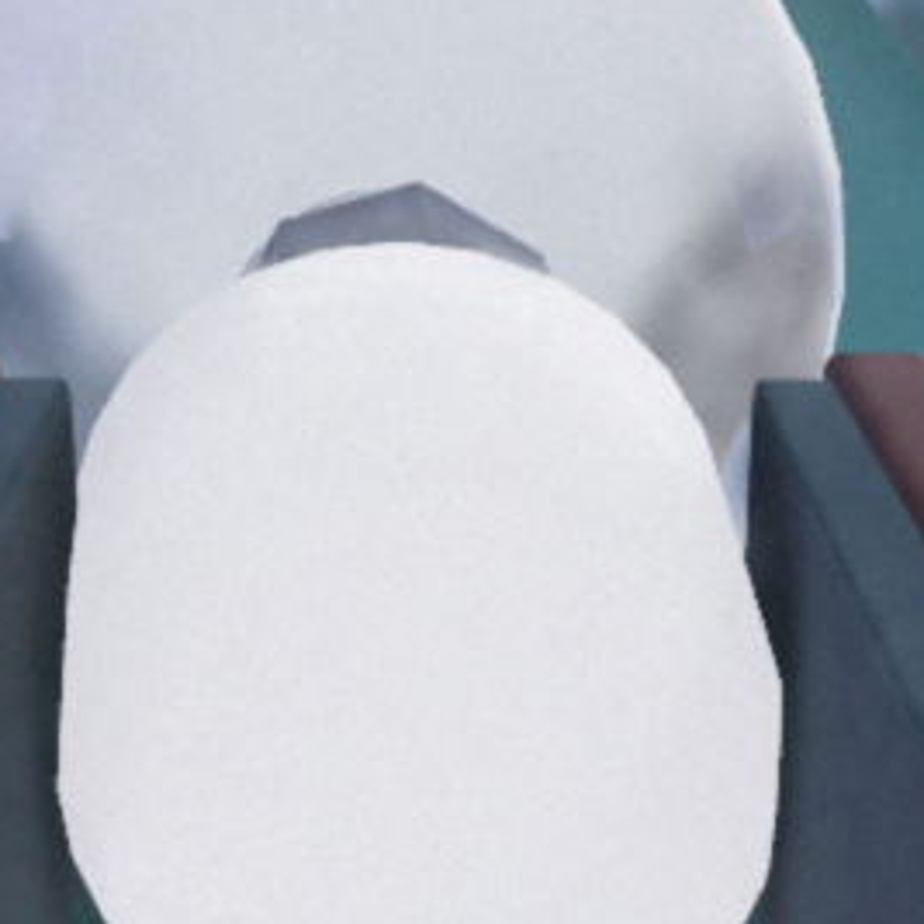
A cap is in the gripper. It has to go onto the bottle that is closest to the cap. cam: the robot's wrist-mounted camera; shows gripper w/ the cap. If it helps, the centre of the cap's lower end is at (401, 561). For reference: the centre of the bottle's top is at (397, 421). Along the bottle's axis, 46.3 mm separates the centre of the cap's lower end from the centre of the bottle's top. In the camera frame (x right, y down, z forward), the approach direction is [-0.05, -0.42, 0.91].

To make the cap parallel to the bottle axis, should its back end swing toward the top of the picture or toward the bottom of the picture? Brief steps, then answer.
Leading end at (401, 561)
10 mm back along its center line: (403, 680)
If it were straight, that would be at (404, 627)
The difference has a component of 55.6 px toward the bottom of the picture
At about 24.45 px/mm, that's 55.6 / 24.45 = 2.3 mm
Its back end leans asin(2.3 / 10) = 13° that way, so its leading end points toward the top of the picture
Answer: Up
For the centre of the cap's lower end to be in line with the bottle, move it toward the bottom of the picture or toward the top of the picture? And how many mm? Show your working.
Leading end at (401, 561), bottle at (397, 421)
Gap along the axis ≈ 46.3 mm
Pushed straight on, it lands at (392, 358)
Its miss has a component of 63.1 px toward the top of the picture
Scale that way ≈ 17.15 px/mm
Offset = 63.1 / 17.15 = 3.7 mm
Answer: Down, 3.7 mm
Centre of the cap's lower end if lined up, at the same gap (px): (407, 644)
